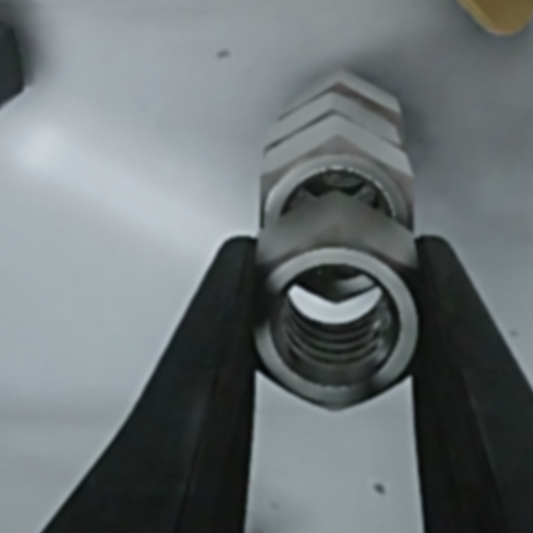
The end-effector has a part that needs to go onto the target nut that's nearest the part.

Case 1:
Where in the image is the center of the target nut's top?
(335, 224)
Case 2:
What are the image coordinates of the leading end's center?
(335, 271)
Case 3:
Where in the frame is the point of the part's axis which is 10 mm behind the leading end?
(335, 315)
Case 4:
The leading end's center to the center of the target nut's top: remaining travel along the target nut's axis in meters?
0.0011 m
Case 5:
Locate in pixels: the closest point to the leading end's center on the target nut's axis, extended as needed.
(335, 228)
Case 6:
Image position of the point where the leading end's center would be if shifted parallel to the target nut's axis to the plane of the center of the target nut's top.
(335, 268)
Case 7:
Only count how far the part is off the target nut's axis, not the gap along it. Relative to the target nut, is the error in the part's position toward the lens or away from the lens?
Away from the lens
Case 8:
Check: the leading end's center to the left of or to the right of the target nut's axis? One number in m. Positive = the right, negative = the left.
-0.0001
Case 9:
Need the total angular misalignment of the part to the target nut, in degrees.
2
